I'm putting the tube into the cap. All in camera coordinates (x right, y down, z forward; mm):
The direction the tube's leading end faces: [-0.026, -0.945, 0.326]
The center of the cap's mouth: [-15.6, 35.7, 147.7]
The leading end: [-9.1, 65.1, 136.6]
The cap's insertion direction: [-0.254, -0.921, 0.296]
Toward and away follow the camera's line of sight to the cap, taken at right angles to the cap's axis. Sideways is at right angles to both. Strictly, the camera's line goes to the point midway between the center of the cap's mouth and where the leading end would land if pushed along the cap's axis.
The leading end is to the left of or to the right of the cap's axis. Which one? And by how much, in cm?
left, 0.2 cm
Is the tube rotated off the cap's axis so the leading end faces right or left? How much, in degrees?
right, 13°
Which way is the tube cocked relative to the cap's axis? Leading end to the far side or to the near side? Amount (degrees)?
0°
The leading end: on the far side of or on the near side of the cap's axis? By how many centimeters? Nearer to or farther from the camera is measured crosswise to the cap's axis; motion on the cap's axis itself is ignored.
near side, 0.1 cm
